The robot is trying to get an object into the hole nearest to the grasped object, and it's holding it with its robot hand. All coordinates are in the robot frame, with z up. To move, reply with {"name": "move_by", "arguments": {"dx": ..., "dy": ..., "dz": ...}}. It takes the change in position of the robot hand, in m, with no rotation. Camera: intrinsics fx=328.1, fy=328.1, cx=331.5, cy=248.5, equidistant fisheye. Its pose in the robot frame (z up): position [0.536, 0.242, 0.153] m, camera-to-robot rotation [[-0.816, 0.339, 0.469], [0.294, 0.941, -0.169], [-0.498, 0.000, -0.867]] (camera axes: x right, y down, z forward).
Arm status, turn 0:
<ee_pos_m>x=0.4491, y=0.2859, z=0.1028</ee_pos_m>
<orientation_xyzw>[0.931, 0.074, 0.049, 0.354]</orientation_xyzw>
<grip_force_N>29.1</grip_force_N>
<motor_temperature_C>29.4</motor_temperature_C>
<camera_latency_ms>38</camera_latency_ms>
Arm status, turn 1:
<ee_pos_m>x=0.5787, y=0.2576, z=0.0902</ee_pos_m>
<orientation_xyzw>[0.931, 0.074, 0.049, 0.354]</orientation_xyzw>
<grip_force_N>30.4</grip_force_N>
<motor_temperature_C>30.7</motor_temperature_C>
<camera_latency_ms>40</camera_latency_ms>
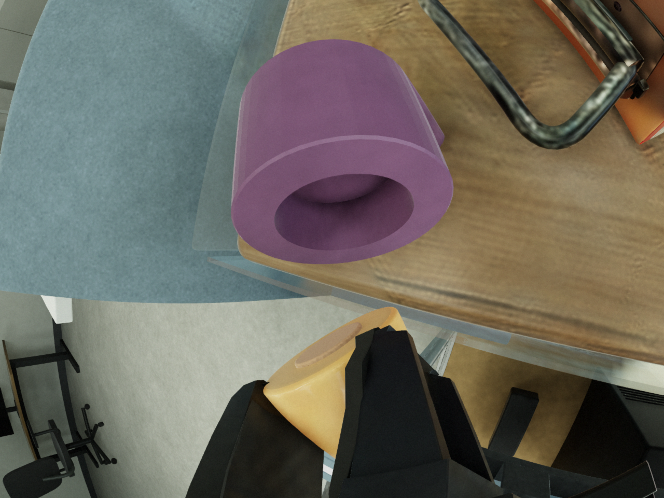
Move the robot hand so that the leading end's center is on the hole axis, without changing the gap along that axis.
{"name": "move_by", "arguments": {"dx": -0.0086, "dy": 0.0011, "dz": -0.0031}}

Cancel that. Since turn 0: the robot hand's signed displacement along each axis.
x=0.1296, y=-0.0283, z=-0.0126
